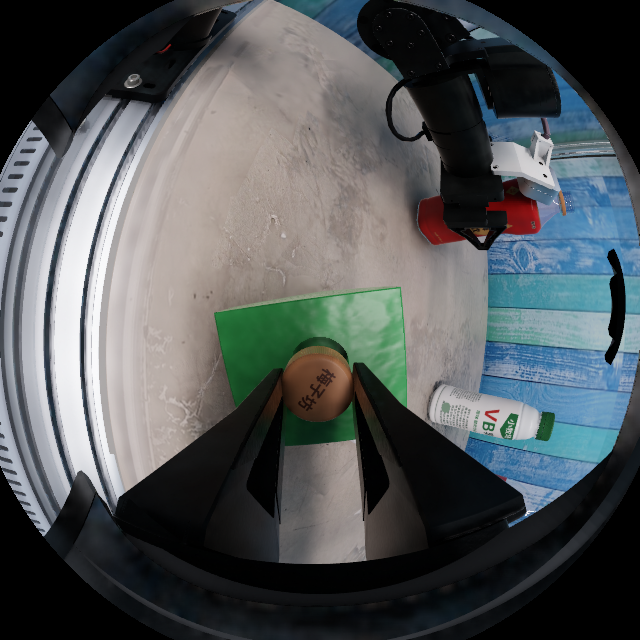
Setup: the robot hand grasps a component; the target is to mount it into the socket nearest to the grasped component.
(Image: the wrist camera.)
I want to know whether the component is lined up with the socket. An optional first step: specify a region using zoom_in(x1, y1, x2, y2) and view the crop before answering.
zoom_in(260, 290, 410, 440)
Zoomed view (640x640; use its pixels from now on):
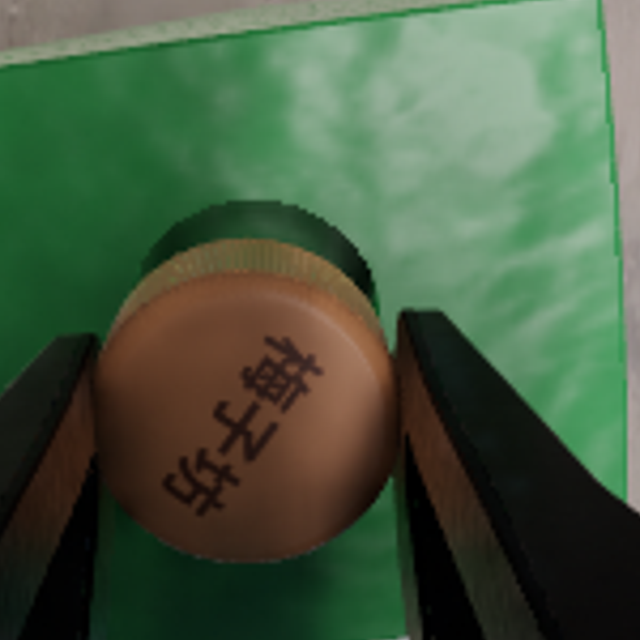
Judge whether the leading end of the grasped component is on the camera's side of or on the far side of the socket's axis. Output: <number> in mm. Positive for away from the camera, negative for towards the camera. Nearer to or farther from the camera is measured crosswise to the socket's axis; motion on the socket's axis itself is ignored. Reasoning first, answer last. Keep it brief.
Leading end at (247, 377), socket at (253, 323)
Gap along the axis ≈ 23.8 mm
Pushed straight in, it lands at (251, 306)
Its miss has a component of 16.7 px towards the camera
Scale that way ≈ 7.41 px/mm
Offset = 16.7 / 7.41 = 2.3 mm
Final answer: -2.3
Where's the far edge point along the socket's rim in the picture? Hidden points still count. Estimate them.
(247, 436)
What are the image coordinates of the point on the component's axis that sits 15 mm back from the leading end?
(244, 430)
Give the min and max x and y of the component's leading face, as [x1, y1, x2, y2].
[104, 237, 390, 505]
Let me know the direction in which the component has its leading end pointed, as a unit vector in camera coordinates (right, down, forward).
[0.01, -0.09, 1.00]
